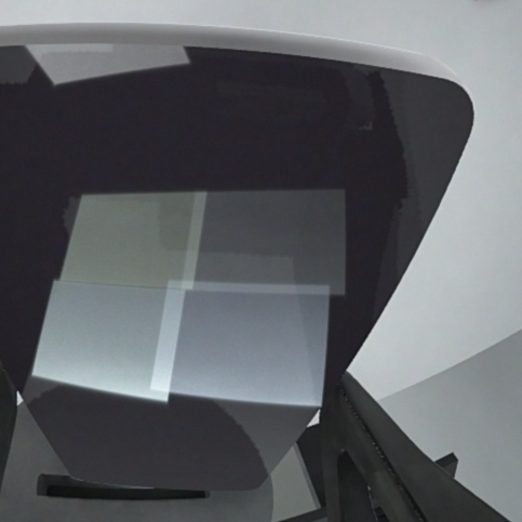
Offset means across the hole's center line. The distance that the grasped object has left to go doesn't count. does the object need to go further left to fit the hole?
yes
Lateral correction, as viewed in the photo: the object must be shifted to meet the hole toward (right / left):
Left
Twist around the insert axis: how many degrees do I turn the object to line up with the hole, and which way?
6°, counterclockwise
